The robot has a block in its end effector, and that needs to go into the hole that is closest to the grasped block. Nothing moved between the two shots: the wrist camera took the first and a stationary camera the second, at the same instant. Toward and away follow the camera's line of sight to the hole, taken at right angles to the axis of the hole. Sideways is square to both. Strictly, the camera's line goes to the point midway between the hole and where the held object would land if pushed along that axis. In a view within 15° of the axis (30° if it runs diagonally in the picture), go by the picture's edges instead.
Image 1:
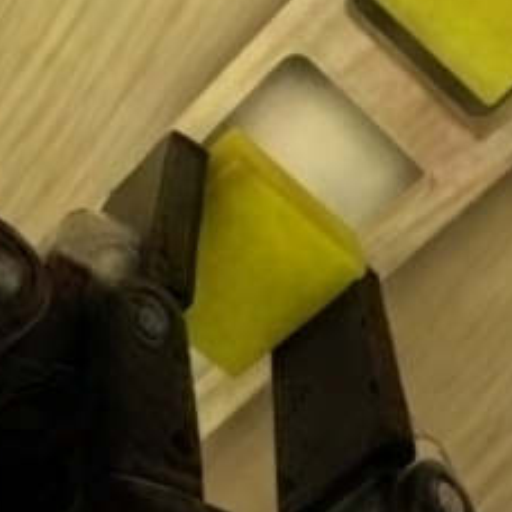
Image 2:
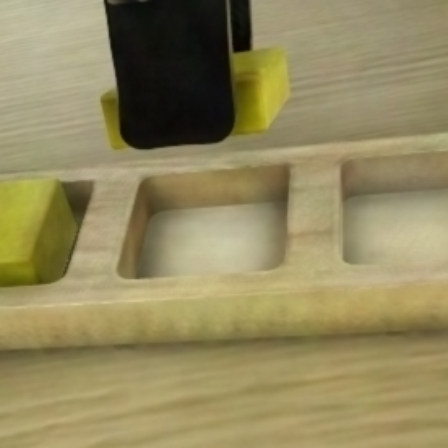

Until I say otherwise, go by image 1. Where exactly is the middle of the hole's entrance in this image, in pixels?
(301, 175)
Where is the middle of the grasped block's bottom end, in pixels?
(233, 235)
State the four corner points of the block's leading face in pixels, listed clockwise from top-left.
(106, 237), (234, 122), (358, 233), (232, 336)
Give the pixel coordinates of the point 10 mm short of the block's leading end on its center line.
(235, 273)
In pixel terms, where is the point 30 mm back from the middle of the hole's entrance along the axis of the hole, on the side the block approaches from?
(272, 239)
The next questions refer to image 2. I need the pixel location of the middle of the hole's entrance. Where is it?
(206, 218)
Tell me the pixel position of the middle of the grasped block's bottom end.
(205, 122)
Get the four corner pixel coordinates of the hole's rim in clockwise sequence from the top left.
(140, 174), (291, 162), (284, 270), (113, 279)
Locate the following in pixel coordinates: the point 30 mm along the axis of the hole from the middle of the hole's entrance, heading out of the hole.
(181, 106)
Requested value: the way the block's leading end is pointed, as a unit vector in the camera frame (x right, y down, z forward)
[0.17, 0.88, 0.45]
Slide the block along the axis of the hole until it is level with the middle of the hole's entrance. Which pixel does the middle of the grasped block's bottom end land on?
(226, 230)
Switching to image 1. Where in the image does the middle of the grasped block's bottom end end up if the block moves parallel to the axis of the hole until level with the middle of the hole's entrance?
(267, 175)
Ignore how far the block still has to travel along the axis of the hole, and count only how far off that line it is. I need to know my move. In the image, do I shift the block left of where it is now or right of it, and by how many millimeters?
Right of it, 6.3 mm
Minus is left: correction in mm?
6.3 mm
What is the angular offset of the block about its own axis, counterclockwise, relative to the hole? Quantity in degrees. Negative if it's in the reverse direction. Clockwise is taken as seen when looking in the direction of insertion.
-4
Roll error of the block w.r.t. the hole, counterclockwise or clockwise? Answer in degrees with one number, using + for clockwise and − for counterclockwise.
4
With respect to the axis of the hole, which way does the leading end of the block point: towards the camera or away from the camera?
towards
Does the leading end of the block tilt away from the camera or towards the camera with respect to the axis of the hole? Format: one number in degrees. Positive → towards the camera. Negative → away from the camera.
4
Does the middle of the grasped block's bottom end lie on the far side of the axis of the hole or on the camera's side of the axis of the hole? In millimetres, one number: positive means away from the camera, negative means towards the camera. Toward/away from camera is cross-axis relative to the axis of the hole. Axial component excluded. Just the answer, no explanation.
3.7
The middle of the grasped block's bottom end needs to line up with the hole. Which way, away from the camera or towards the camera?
towards
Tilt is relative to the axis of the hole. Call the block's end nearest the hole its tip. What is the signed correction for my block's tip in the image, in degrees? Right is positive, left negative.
19°
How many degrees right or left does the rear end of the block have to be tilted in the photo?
19° left.
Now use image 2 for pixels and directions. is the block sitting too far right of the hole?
yes
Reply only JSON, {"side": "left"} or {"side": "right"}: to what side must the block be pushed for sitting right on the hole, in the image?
{"side": "left"}
